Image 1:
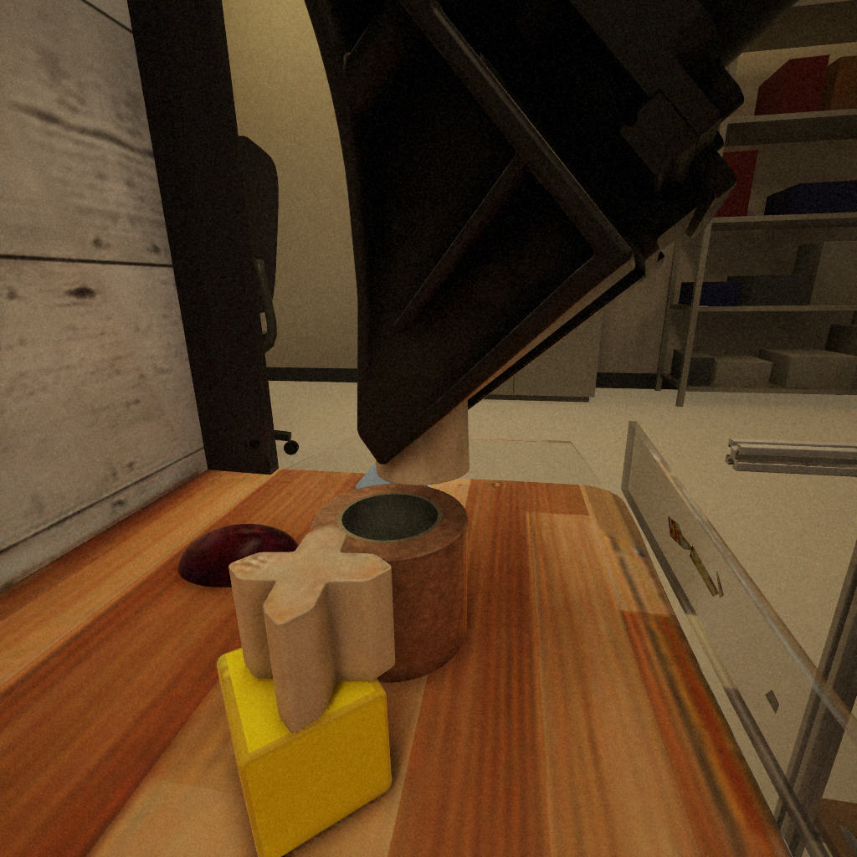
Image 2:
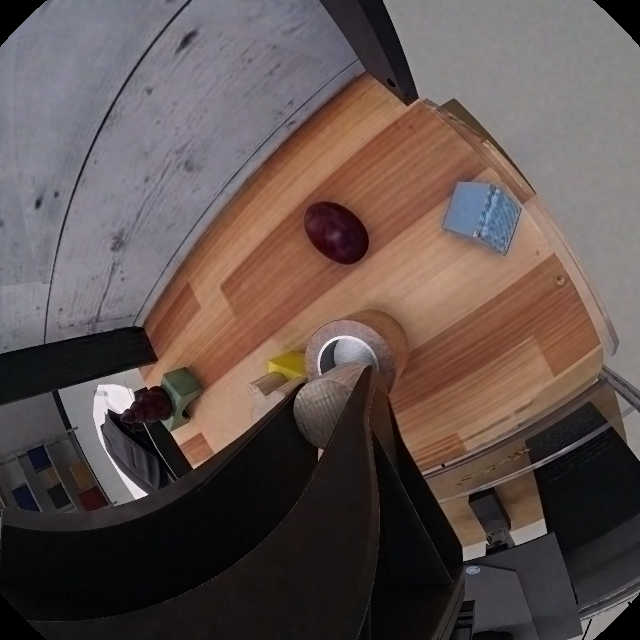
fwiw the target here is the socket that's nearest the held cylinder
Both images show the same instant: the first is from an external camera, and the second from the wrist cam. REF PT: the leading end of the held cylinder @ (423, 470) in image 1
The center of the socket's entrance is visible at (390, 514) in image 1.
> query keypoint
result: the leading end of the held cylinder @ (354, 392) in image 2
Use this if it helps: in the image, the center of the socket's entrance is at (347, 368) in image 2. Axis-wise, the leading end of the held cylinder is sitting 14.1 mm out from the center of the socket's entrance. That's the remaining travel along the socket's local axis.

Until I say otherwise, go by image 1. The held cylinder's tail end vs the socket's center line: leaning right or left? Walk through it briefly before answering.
Leading end at (423, 470)
10 mm back along its center line: (421, 438)
If it were straight, that would be at (422, 439)
The difference has a component of 0.9 px left
At about 3.33 px/mm, that's 0.9 / 3.33 = 0.3 mm
Its tail end leans asin(0.3 / 10) = 2° that way, so its leading end points right
So: Left
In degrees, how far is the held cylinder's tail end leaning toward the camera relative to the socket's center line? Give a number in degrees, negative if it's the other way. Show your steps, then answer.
If it were straight, the held cylinder would be seen about 67° from end-on
It's seen about 72° from end-on
Its tail end leans 72 - 67 = 5° away from the camera, so its leading end points toward the camera
So: -5
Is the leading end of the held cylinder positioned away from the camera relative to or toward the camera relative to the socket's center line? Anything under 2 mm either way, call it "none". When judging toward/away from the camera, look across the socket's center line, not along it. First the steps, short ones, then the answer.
Image 1: leading end at (423, 470), socket at (390, 514)
Image 2: leading end at (354, 392), socket at (347, 368)
Let g be the gap along the axis, d the offset away from image 1's camera, and s the offset to the right in image 1
s ≈ 10.6 mm
In image 1 it looks 12.8 mm out along the axis: 0.88 g + 0.47 d - 0.02 s = 12.8
In image 2 it looks 4.4 mm out along the axis: 0.46 g - 0.88 d - 0.1 s = 4.4
Solving: g = 14.1 mm, d = 1.2 mm
So: none
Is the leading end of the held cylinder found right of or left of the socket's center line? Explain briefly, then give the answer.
Leading end at (423, 470), socket at (390, 514)
Gap along the axis ≈ 14.1 mm
Pushed straight in, it lands at (423, 511)
Its miss has a component of 33.9 px right
Scale that way ≈ 3.2 px/mm
Offset = 33.9 / 3.2 = 10.6 mm
So: Right
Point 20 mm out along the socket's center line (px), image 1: (387, 454)
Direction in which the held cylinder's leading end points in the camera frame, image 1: [0.05, 0.98, 0.22]
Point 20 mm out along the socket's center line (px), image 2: (330, 381)
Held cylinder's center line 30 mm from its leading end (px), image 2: (328, 417)
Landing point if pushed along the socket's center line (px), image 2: (364, 381)
